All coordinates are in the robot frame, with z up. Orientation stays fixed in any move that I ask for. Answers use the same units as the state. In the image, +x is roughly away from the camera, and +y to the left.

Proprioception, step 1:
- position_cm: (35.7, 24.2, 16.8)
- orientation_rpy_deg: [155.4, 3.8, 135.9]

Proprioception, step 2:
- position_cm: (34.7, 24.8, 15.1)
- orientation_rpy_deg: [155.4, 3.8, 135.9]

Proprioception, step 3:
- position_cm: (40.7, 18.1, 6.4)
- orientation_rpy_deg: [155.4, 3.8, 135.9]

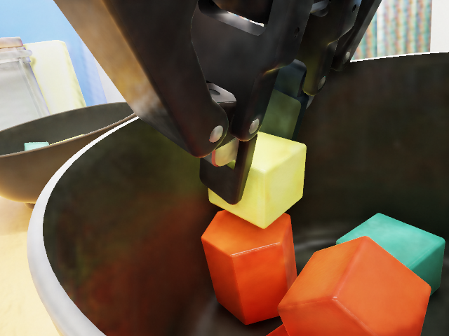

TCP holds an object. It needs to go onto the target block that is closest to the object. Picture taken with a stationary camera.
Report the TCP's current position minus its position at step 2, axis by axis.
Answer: (6.0, -6.7, -8.7)
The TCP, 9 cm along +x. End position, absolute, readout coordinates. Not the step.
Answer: (49.7, 18.1, 6.4)
